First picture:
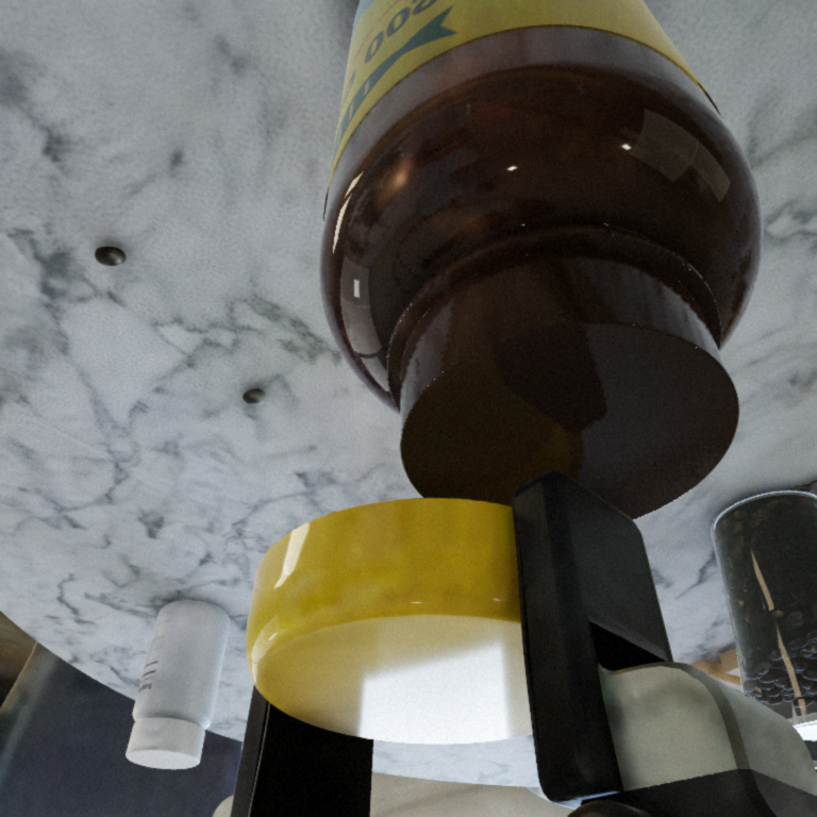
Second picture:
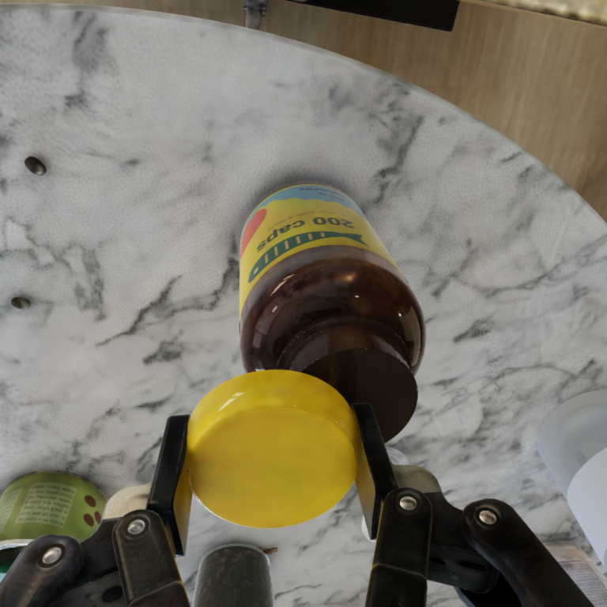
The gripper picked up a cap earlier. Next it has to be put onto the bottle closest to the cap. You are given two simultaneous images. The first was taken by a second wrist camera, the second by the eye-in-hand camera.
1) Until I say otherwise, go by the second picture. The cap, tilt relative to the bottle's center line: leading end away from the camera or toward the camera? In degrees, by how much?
away, 0.6°
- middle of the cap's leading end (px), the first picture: (432, 596)
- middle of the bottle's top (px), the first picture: (564, 449)
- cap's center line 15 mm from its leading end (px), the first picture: (433, 692)
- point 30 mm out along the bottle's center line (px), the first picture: (603, 646)
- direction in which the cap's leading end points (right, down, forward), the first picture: [0.02, -0.74, 0.67]
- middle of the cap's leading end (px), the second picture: (272, 438)
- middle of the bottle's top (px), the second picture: (351, 405)
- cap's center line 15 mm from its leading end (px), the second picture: (274, 472)
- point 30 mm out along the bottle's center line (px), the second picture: (370, 469)
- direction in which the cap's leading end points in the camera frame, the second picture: [-0.10, -0.47, 0.88]
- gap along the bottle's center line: 12.5 mm
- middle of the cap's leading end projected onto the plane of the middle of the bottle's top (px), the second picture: (270, 413)
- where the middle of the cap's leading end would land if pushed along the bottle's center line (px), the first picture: (431, 529)
